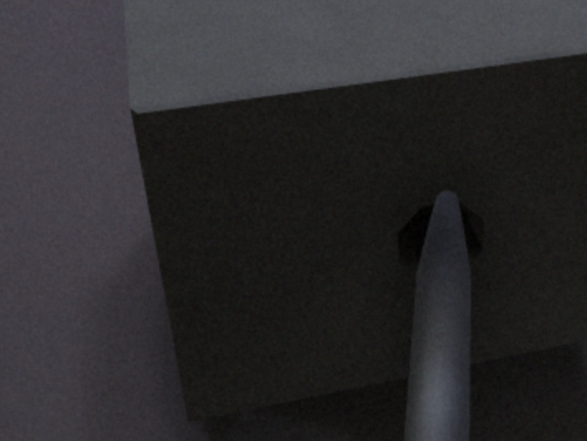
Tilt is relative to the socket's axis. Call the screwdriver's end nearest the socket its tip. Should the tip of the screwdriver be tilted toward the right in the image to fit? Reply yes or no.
no
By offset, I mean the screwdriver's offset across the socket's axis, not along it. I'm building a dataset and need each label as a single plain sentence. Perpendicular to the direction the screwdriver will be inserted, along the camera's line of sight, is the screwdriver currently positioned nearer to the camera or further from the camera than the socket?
It is positioned nearer to the camera.
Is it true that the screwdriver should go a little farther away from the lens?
Yes
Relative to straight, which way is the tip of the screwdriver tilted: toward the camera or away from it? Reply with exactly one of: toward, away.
away
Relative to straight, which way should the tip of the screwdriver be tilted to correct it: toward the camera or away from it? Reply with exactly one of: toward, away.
toward
